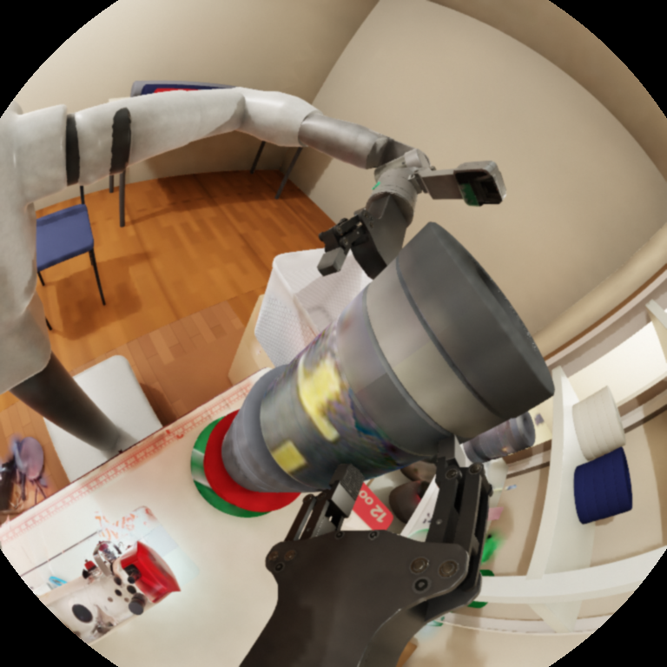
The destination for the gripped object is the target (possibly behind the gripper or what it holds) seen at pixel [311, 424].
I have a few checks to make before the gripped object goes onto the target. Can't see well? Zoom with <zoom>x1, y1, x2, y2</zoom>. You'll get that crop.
<zoom>190, 240, 580, 630</zoom>
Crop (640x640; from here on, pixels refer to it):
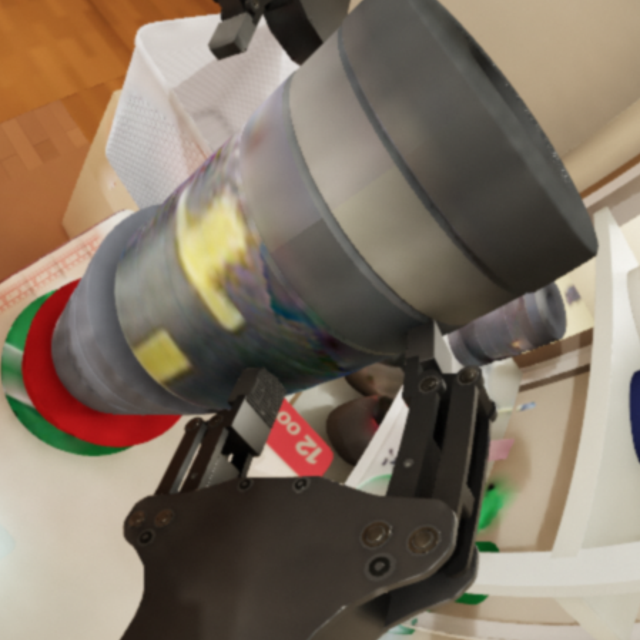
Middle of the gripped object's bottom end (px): (213, 305)
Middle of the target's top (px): (198, 302)
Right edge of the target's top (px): (292, 315)
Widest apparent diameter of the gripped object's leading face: 210 px
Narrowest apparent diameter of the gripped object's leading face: 164 px
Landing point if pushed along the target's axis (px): (201, 312)
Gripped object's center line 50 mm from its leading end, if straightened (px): (261, 278)
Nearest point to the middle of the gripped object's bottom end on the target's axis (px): (210, 295)

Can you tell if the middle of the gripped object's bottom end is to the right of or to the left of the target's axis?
Right

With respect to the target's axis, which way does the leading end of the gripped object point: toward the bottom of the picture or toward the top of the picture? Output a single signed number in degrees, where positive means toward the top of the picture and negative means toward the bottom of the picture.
-7

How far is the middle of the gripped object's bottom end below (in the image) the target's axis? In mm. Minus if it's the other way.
5.6

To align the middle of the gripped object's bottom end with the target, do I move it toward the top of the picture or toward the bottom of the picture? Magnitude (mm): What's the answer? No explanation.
Up, 5.6 mm

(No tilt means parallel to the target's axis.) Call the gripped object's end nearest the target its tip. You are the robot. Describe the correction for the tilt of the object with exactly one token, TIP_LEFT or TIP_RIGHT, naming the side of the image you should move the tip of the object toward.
TIP_RIGHT
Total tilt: 10°
